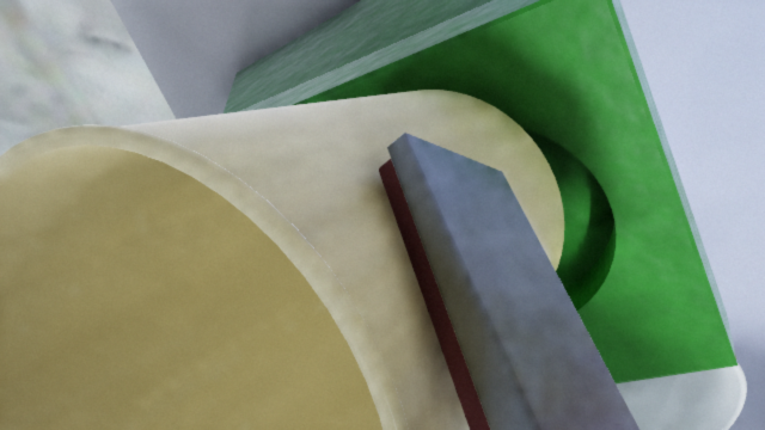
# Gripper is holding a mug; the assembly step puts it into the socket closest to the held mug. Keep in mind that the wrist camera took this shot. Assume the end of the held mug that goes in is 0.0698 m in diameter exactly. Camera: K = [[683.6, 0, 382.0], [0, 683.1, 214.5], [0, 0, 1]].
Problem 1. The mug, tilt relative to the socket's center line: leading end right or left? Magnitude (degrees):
14° right
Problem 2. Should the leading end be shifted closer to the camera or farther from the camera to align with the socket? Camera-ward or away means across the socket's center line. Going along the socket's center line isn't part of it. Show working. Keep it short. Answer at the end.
Leading end at [436, 217], socket at [483, 236]
Gap along the axis ≈ 10.6 mm
Pushed straight in, it lands at [444, 197]
Its miss has a component of 24.3 px closer to the camera
Scale that way ≈ 2.97 px/mm
Offset = 24.3 / 2.97 = 8.2 mm
Answer: farther
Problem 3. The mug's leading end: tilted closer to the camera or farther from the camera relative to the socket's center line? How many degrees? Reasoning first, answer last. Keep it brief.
Leading end at [436, 217]
50 mm back along its center line: [343, 283]
If it were straight, that would be at [386, 341]
The difference has a component of 32.5 px closer to the camera
At about 3.57 px/mm, that's 32.5 / 3.57 = 9.1 mm
Its rear end leans asin(9.1 / 50) = 10° that way, so its leading end points farther from the camera
Answer: 10° farther
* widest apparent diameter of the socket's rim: 255 px
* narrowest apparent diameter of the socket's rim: 209 px
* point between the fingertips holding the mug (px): [272, 302]
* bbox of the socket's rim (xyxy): [363, 121, 615, 333]
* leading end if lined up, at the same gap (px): [477, 257]
